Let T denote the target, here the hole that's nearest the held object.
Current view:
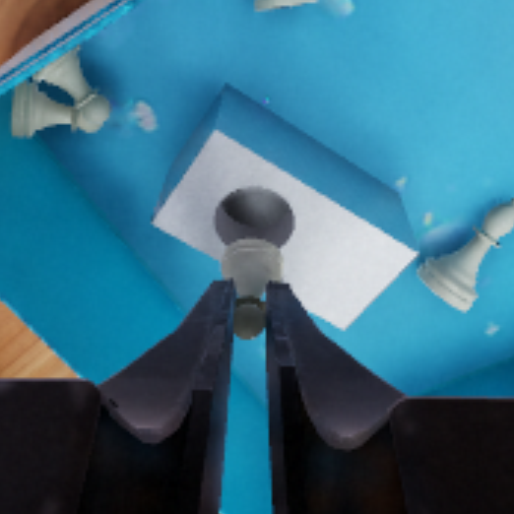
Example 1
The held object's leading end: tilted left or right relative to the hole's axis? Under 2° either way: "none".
none
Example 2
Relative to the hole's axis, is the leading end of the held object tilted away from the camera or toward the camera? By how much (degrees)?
Toward, 11°
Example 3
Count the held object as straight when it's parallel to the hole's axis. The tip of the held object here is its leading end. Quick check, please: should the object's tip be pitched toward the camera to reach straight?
No
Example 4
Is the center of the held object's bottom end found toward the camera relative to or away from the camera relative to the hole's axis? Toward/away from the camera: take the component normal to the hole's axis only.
Away
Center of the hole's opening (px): [254, 222]
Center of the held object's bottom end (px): [252, 259]
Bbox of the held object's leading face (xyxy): [222, 237, 283, 280]
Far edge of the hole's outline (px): [251, 255]
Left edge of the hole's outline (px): [213, 219]
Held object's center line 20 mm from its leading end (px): [247, 320]
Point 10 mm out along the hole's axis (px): [252, 243]
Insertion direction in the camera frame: [0.03, -0.49, 0.87]
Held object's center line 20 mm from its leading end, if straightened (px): [249, 309]
